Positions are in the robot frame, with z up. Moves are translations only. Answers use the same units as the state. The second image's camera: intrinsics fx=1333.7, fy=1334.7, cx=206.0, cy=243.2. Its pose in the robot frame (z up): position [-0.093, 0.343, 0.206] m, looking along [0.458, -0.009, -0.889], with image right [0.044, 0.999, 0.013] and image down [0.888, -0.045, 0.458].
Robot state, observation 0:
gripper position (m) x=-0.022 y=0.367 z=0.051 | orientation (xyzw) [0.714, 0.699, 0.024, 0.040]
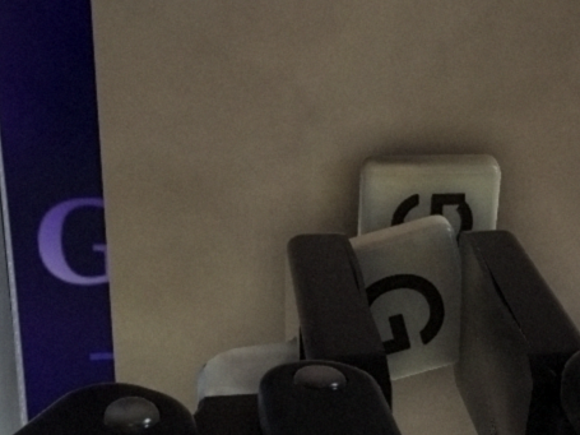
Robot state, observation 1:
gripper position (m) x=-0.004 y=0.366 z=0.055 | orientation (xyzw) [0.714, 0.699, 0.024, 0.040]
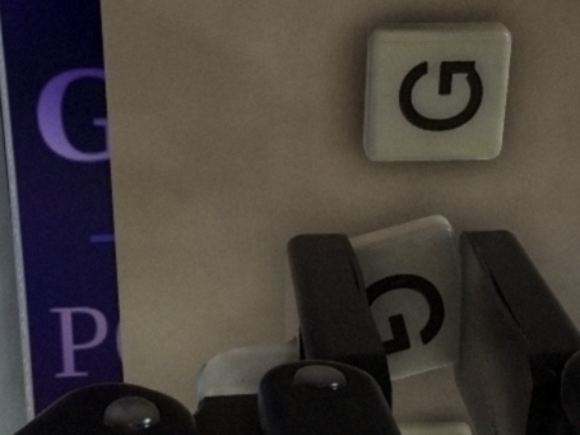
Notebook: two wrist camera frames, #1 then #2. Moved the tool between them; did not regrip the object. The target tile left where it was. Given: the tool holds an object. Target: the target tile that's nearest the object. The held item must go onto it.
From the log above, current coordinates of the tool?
x=-0.004 y=0.366 z=0.055
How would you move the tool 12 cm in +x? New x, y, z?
x=0.116 y=0.366 z=0.055
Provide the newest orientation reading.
[0.714, 0.699, 0.024, 0.040]
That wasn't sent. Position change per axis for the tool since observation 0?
x=0.018 y=-0.001 z=0.004
